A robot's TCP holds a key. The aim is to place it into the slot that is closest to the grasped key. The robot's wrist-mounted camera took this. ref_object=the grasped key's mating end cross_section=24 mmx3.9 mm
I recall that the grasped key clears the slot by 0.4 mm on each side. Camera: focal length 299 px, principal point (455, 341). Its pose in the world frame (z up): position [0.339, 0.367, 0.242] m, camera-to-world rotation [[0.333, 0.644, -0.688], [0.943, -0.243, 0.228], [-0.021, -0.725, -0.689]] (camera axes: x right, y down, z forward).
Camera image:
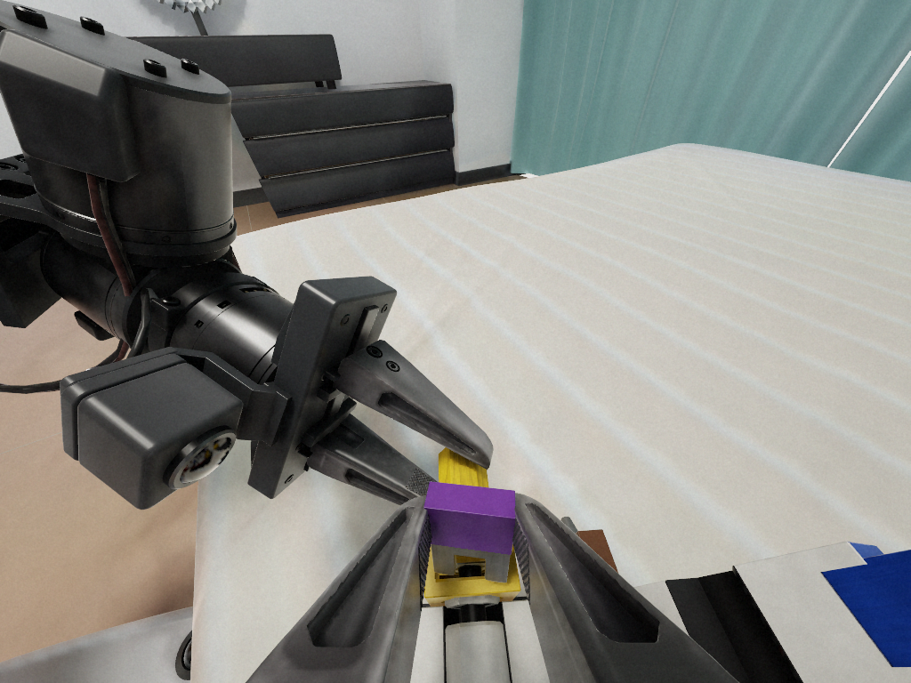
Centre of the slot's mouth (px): (471, 567)
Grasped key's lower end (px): (470, 575)
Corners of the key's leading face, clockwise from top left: (438, 565), (503, 575), (503, 584), (436, 574)
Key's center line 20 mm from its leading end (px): (470, 543)
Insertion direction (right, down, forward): [0.02, 0.72, 0.69]
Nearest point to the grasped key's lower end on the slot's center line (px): (471, 567)
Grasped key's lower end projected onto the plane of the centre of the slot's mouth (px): (470, 575)

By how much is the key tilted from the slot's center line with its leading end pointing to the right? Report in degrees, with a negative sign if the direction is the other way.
0

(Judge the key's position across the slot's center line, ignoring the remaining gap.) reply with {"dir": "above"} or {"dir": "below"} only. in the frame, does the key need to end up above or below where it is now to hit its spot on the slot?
{"dir": "above"}

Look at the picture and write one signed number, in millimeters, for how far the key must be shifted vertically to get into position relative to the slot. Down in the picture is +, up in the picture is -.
-2.2 mm

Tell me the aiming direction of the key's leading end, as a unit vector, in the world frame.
[0.23, -0.08, -0.97]

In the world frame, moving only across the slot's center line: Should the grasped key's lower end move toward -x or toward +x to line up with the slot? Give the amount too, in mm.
2.0 mm -x

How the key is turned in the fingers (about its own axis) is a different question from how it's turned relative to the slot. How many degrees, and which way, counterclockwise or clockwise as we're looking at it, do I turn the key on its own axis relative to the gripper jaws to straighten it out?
8 degrees counterclockwise

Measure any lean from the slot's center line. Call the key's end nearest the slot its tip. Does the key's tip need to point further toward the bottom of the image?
No

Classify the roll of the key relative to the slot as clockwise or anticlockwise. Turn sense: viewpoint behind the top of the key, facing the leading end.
Clockwise

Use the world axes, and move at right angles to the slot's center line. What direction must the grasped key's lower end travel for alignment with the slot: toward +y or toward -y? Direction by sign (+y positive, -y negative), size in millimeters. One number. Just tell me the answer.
1.0
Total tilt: 14°
